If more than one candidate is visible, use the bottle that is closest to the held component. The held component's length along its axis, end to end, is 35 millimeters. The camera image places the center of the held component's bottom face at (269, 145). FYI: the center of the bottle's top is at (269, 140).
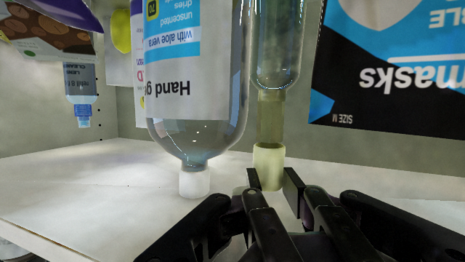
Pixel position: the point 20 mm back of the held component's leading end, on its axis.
(268, 169)
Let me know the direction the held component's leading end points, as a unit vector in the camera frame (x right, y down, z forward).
[0.01, -0.98, -0.18]
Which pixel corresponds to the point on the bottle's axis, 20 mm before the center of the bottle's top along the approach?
(268, 165)
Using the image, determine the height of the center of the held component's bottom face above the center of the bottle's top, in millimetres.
3
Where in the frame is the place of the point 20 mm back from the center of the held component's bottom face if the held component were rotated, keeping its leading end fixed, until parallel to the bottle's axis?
(268, 169)
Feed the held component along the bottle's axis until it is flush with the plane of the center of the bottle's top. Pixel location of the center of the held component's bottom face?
(269, 140)
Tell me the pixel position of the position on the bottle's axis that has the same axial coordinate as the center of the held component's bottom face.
(269, 144)
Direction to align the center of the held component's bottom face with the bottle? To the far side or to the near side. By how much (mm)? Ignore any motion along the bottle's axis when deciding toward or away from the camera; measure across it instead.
Hard to tell from this view: probably between 7 mm to the near side and 11 mm to the far side. A closer look or another angle would help.
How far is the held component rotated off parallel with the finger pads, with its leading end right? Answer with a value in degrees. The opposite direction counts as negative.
+2
